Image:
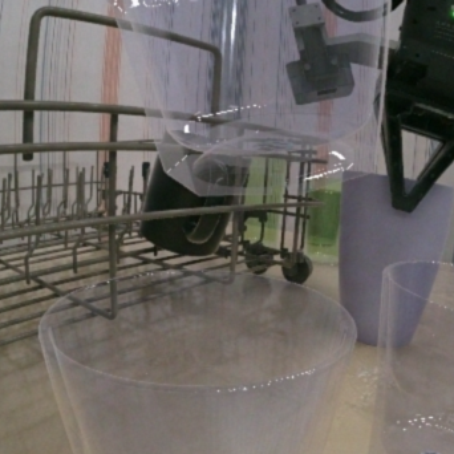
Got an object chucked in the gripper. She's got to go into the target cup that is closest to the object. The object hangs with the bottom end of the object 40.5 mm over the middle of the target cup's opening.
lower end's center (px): (273, 156)
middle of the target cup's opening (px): (197, 308)
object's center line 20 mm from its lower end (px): (266, 91)
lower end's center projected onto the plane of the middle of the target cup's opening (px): (265, 286)
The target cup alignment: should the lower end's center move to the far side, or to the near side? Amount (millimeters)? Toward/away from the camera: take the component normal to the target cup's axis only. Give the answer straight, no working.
23.0 mm to the near side
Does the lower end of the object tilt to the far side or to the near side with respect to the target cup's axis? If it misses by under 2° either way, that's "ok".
far side
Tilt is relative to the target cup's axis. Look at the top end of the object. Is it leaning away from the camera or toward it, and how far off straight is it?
Toward the camera, 18 degrees
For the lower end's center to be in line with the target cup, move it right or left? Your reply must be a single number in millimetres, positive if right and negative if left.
-19.2
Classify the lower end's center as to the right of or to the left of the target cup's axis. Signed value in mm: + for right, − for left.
19.2
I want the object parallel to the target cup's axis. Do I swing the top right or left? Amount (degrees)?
10° right
